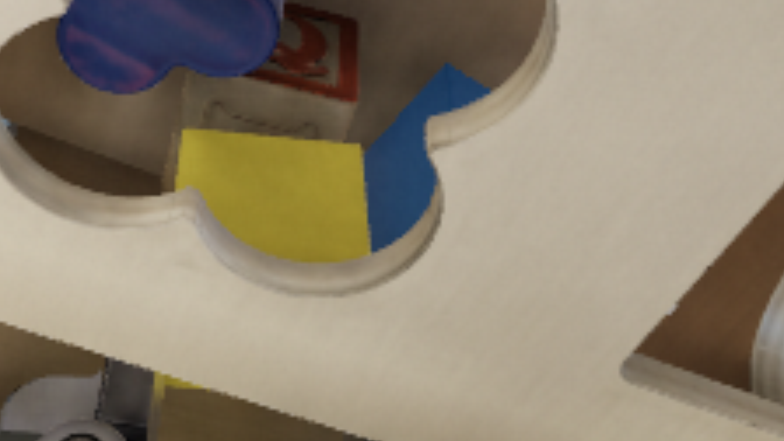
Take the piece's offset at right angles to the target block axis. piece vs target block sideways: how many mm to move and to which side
2.5 mm, left

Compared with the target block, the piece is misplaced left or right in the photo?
Right

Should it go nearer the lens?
Yes

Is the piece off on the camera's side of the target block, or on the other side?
the other side

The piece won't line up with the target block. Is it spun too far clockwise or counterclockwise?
It's spun 6.8° too far counterclockwise.

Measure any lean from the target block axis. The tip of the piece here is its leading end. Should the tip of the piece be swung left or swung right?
It should be swung right.
